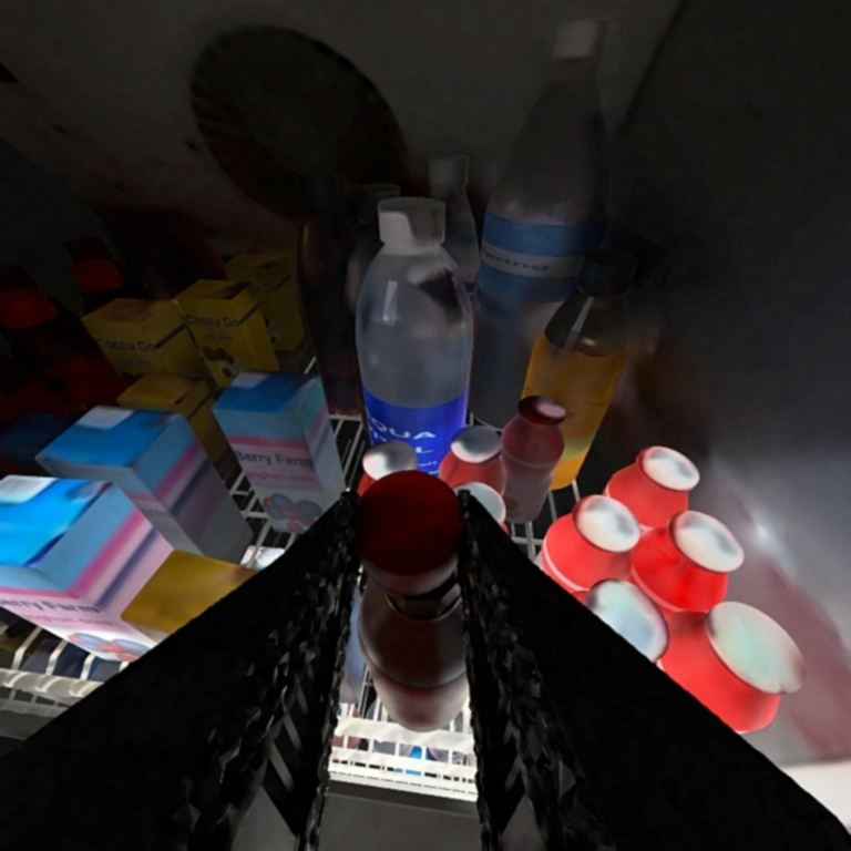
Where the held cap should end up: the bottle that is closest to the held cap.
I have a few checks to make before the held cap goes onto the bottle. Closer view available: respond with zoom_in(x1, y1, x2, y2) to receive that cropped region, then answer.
zoom_in(330, 480, 500, 650)
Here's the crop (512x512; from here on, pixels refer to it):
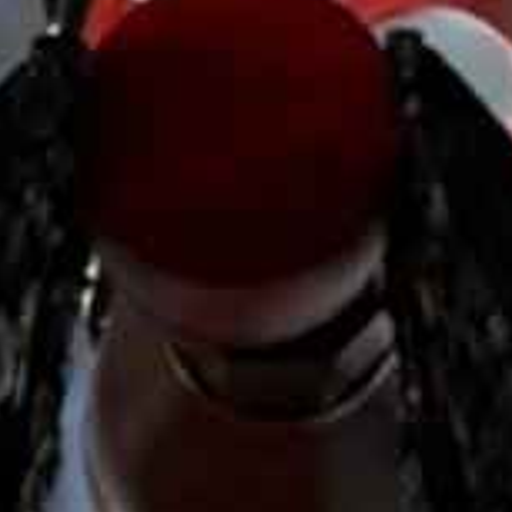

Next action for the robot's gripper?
Swing the held cap's top 10° farther from the camera, pivoting on its bottom. Move the held cap 0.004 m right and 0.003 m closer to the camera. Then slide it straight on.

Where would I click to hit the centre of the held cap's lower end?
(240, 175)

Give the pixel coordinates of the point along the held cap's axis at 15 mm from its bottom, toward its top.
(237, 115)

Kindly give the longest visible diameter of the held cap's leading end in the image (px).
319 px

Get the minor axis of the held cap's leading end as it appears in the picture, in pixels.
310 px

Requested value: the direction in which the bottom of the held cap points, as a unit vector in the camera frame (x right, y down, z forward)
[-0.02, 0.60, 0.80]

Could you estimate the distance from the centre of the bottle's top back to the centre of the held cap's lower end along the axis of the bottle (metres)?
0.008 m

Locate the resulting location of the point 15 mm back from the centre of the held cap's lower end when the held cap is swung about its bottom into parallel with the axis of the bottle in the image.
(236, 87)

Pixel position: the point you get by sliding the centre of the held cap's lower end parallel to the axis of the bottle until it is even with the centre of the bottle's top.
(242, 217)
